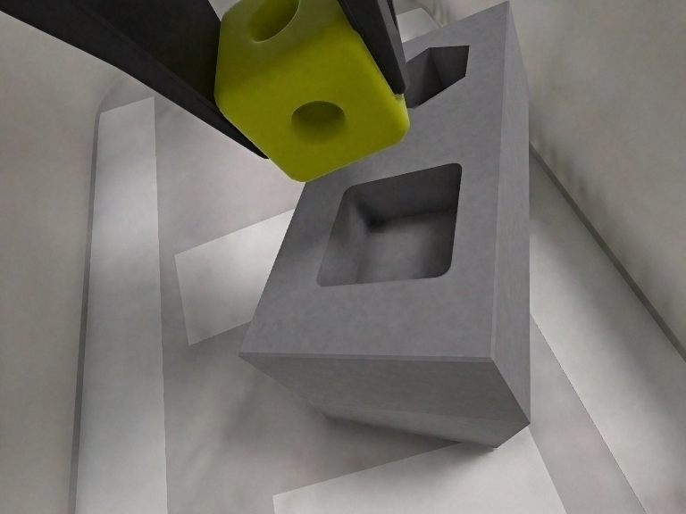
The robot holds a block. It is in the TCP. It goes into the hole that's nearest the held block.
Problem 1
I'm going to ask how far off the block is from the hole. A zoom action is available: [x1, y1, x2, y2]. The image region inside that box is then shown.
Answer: [150, 0, 570, 420]
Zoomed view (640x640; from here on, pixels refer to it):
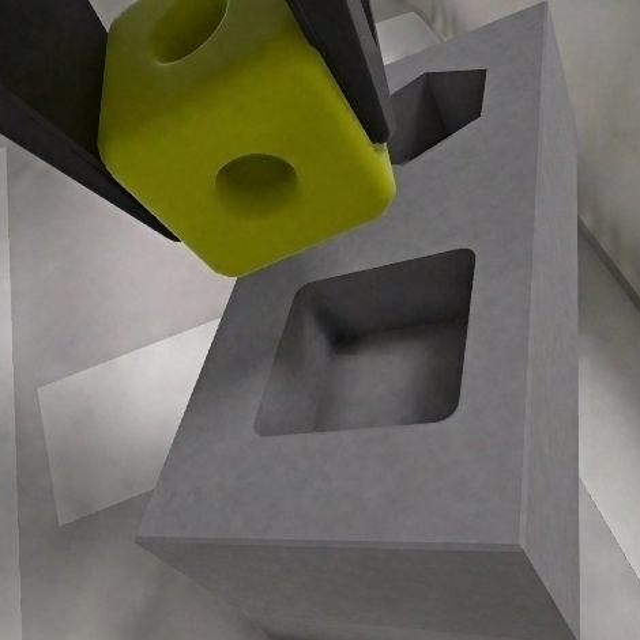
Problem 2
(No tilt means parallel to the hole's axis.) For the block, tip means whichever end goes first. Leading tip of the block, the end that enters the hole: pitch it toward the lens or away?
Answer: Toward the lens
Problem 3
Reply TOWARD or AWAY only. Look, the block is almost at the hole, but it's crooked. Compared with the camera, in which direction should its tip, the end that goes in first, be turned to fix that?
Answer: TOWARD
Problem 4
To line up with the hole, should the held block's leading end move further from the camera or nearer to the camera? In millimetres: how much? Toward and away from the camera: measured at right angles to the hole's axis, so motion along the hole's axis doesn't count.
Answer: nearer, 21 mm
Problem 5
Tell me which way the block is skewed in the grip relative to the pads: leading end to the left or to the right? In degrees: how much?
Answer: left, 1°
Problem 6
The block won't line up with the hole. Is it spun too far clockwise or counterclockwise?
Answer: It's spun 14° too far counterclockwise.
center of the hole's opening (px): (363, 340)
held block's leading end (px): (301, 183)
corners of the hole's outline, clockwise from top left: (297, 284), (477, 244), (456, 420), (248, 437)
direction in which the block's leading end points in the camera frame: [0.47, 0.39, 0.79]
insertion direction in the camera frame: [0.48, 0.58, 0.66]
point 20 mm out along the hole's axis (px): (309, 258)
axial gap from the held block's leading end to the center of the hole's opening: 20 mm
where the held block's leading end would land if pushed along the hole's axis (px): (350, 265)
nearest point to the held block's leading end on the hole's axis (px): (308, 256)
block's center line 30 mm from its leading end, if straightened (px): (202, 18)
